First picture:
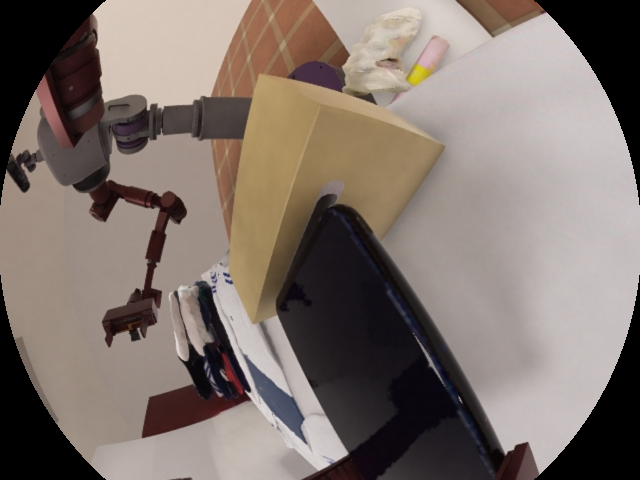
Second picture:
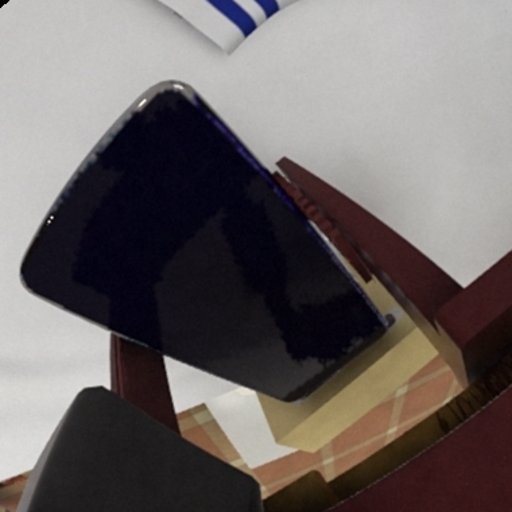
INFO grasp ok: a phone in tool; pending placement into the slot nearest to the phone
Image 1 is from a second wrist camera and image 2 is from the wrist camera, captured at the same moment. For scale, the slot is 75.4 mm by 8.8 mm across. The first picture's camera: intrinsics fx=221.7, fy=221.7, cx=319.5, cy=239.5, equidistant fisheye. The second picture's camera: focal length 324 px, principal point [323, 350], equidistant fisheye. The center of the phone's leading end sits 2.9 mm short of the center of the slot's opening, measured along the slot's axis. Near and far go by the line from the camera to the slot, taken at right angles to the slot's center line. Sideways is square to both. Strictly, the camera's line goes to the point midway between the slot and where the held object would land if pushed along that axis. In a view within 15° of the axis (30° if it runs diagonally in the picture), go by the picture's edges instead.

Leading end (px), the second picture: [338, 365]
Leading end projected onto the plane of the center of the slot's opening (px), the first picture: [295, 257]

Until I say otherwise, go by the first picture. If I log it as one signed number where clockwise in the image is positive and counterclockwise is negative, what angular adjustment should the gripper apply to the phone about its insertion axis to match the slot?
-2.4°

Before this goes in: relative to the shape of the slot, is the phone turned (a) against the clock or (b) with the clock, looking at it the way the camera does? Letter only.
b
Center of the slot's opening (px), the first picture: [299, 262]

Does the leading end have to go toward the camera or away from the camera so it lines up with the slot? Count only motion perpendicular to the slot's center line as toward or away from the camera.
Away

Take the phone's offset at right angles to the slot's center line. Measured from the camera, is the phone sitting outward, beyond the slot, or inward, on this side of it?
Inward
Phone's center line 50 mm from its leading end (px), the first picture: [357, 375]

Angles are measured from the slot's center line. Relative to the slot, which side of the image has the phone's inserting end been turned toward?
Right

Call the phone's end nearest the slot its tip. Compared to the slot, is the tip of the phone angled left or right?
Right.
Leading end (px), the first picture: [299, 262]

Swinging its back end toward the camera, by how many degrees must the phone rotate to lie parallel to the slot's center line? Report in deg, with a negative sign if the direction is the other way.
-1.5
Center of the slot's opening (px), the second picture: [344, 357]
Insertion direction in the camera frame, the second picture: [0.53, 0.38, 0.76]
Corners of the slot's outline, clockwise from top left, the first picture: [320, 194], [340, 192], [288, 299], [275, 304]
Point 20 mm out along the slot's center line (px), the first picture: [323, 299]
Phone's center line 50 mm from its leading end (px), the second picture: [291, 333]
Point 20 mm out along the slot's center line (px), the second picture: [326, 344]
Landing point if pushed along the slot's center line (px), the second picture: [340, 367]

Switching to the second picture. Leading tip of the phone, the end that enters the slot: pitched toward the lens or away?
Away

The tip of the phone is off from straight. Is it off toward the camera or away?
away
